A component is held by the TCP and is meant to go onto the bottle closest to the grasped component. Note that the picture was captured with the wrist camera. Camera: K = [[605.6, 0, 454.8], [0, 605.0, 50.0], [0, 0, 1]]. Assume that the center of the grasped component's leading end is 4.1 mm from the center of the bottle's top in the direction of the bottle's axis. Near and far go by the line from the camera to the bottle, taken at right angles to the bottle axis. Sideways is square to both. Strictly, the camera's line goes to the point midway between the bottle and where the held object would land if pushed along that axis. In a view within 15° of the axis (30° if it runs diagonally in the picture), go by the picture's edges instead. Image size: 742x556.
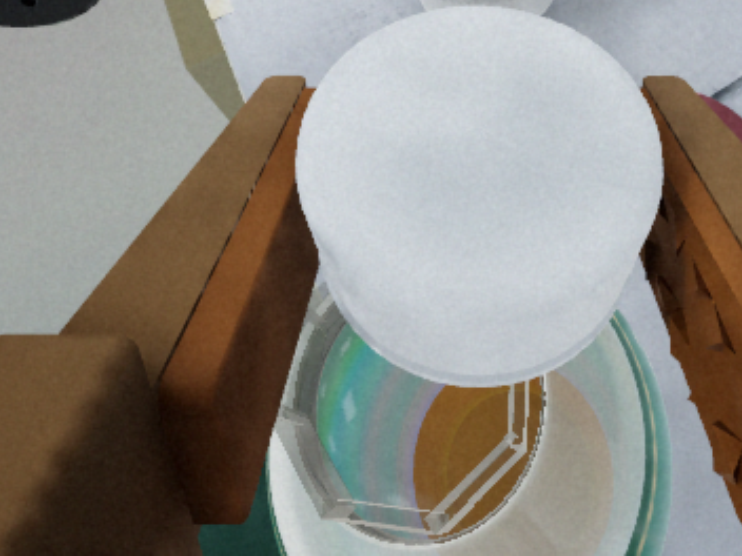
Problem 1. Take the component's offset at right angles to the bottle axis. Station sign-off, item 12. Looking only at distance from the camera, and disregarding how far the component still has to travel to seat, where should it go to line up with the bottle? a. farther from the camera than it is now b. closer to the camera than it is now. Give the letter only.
b
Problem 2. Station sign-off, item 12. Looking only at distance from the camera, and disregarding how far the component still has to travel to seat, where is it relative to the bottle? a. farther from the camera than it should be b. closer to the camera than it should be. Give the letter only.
a
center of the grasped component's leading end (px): x=475, y=217
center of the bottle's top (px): x=398, y=368
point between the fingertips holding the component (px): x=473, y=134
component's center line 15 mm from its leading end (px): x=478, y=133
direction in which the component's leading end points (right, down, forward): [0.01, 0.66, 0.75]
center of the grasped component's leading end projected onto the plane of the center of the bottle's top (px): x=479, y=232
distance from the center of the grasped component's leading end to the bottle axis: 0.0149 m
